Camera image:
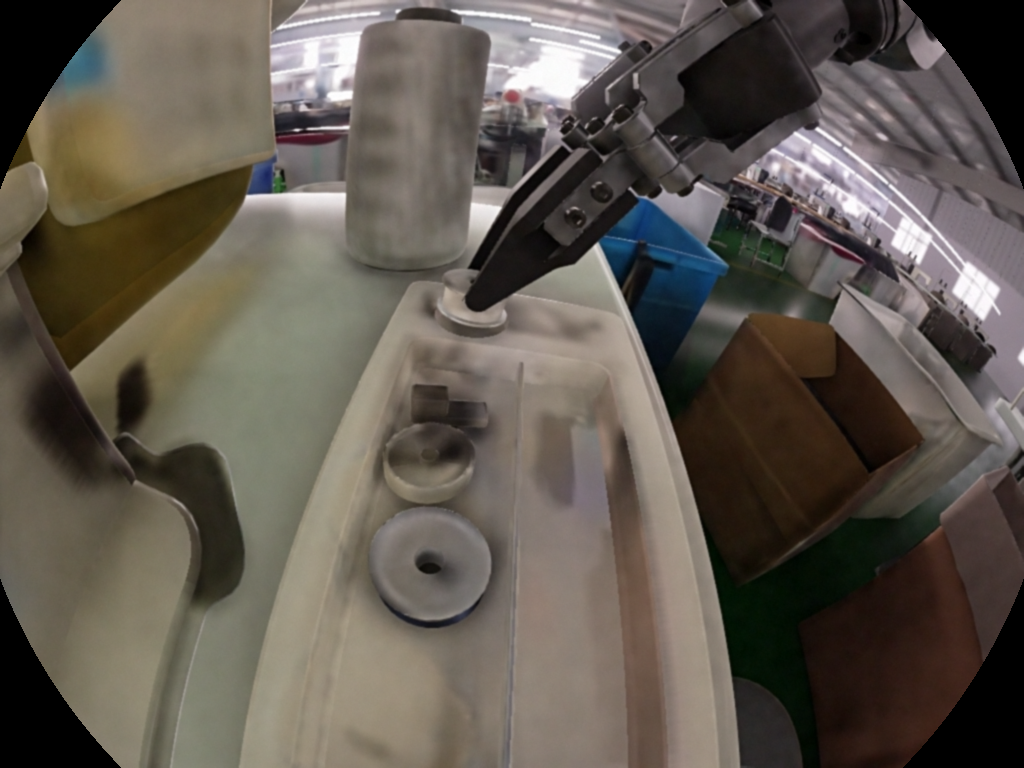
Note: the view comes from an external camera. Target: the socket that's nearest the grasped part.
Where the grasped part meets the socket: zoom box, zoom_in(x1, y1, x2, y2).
zoom_in(420, 260, 560, 400)
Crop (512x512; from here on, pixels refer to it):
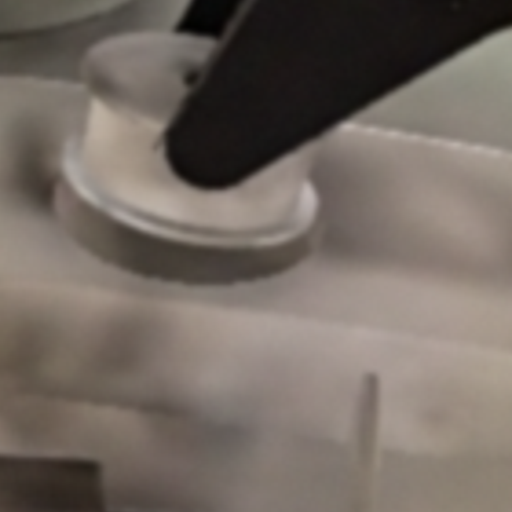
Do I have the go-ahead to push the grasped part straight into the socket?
Not yet. Swing the grasped part's upper end 6° left and 6° to the near side, pivoting on its lower end. Move the grasped part 2 mm to the far side. Then push it straight in.
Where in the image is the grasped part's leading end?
(189, 182)
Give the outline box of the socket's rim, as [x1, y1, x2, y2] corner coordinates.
[54, 136, 325, 285]
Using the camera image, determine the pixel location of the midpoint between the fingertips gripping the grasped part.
(182, 123)
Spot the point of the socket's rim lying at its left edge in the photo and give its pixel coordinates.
(53, 189)
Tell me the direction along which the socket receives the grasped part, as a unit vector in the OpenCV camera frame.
[-0.17, 0.73, 0.66]
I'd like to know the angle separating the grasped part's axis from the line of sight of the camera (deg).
65°
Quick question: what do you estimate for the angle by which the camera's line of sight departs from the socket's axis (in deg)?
58°
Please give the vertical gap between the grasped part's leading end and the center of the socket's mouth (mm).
4 mm
